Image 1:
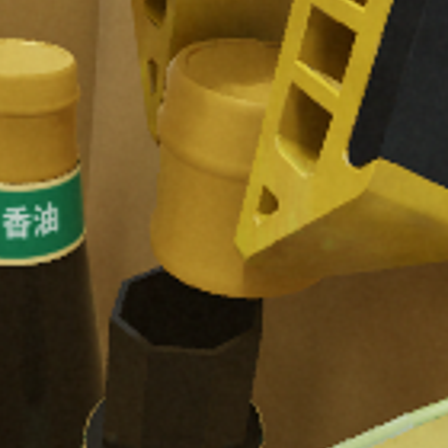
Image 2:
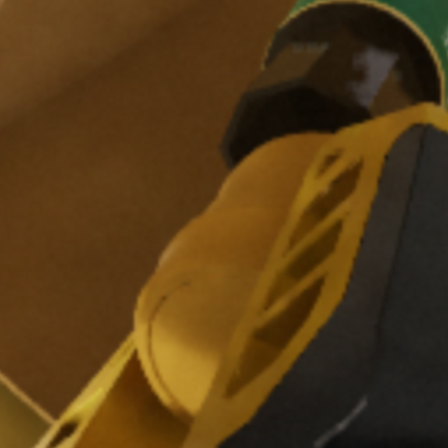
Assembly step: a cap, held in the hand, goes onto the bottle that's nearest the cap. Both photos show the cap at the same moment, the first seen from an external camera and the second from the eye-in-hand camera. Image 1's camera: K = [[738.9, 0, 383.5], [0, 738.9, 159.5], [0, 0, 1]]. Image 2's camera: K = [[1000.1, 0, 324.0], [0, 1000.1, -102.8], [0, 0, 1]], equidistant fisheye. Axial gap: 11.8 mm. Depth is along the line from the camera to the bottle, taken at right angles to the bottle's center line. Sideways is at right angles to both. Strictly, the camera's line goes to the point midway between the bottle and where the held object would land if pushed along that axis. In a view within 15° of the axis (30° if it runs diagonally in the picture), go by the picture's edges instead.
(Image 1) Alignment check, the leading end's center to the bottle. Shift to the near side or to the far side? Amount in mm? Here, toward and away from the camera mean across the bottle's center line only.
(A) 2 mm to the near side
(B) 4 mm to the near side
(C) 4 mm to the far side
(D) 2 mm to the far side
B
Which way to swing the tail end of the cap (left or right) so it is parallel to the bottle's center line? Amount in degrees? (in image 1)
0°
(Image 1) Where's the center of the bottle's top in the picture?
(191, 304)
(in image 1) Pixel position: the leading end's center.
(245, 241)
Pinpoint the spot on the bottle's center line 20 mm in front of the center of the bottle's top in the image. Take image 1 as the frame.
(201, 210)
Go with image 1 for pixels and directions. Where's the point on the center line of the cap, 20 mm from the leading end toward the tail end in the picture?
(258, 144)
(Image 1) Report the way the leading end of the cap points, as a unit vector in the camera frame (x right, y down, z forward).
[-0.19, 0.88, 0.43]
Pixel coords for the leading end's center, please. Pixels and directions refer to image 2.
(328, 235)
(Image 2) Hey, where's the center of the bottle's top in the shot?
(303, 160)
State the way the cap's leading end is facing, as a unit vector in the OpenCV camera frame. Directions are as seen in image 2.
[0.28, -0.19, 0.94]
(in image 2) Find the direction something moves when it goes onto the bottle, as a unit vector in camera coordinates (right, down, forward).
[0.27, -0.18, 0.95]
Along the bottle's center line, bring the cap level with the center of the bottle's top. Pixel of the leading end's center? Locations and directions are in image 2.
(348, 199)
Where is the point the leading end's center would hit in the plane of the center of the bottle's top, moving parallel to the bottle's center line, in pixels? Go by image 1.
(238, 293)
